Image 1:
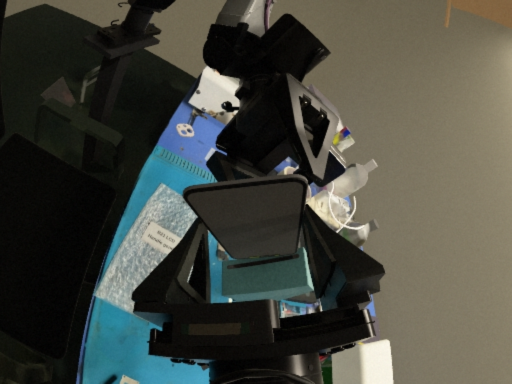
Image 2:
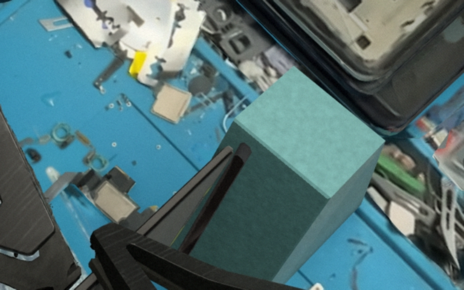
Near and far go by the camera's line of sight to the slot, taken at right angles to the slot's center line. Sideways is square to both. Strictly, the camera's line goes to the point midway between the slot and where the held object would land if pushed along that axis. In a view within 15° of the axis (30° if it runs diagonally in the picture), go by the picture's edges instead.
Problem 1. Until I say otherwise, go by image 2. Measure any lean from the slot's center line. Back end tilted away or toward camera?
toward

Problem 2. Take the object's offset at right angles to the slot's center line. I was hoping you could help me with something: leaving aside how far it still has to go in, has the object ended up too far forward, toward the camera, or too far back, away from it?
forward

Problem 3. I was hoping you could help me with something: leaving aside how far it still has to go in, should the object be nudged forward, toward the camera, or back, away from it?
back

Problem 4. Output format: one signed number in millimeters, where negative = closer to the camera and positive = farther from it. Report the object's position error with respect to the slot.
-6.2

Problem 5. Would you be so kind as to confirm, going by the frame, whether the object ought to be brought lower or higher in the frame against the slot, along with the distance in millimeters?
Lower, 5.3 mm

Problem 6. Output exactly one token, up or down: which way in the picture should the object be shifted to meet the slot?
down

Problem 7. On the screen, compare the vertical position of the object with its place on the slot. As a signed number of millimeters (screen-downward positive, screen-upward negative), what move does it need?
+5.3 mm
